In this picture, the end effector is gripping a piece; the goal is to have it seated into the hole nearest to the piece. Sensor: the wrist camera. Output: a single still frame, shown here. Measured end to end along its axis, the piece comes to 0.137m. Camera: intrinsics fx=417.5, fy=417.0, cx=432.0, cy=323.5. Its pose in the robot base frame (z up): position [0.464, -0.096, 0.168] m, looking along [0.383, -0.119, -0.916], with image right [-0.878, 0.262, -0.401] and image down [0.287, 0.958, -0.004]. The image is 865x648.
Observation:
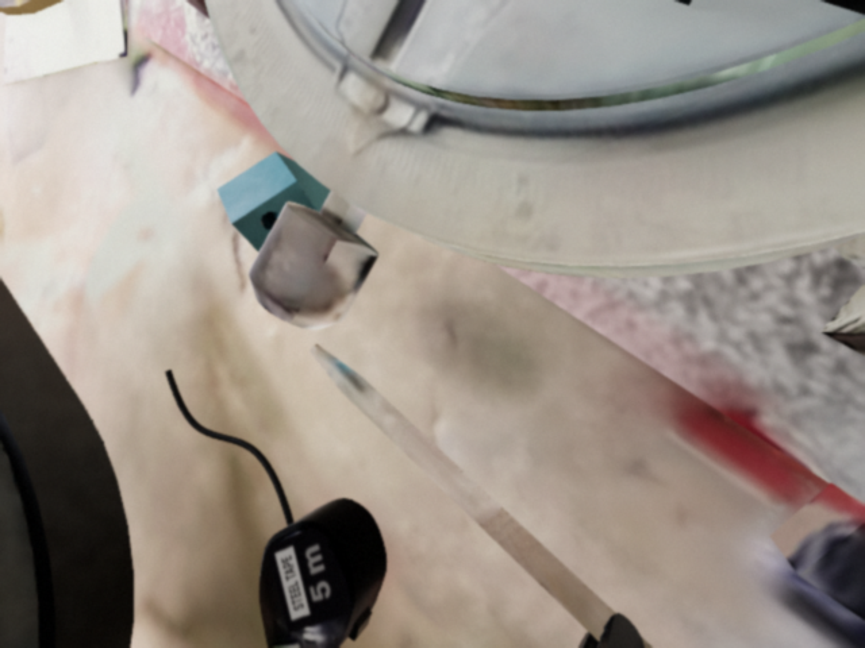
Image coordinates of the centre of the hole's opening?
(271, 221)
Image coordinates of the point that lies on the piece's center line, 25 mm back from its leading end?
(361, 393)
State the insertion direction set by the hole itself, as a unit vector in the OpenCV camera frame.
[-0.49, -0.62, 0.61]
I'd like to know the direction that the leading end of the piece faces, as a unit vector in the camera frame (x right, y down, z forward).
[-0.74, -0.59, 0.32]
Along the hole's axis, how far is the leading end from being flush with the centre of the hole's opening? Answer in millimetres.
80.7 mm
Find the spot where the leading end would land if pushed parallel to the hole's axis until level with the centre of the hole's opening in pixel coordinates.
(260, 238)
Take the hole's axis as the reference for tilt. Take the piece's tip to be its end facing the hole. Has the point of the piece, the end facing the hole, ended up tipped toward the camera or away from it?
Toward the camera
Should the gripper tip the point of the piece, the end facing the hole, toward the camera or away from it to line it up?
Away from it
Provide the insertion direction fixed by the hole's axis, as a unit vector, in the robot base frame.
[0.49, -0.79, -0.36]
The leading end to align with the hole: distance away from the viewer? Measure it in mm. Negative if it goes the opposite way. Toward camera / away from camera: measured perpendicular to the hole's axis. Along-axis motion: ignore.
-6.1
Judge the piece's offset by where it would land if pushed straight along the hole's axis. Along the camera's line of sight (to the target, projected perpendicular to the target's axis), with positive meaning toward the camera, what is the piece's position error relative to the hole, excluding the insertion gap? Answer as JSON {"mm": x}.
{"mm": -6.1}
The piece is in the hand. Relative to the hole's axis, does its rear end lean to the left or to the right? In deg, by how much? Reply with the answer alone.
17 degrees right
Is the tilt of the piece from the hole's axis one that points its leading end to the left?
Yes
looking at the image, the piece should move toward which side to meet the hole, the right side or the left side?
the right side
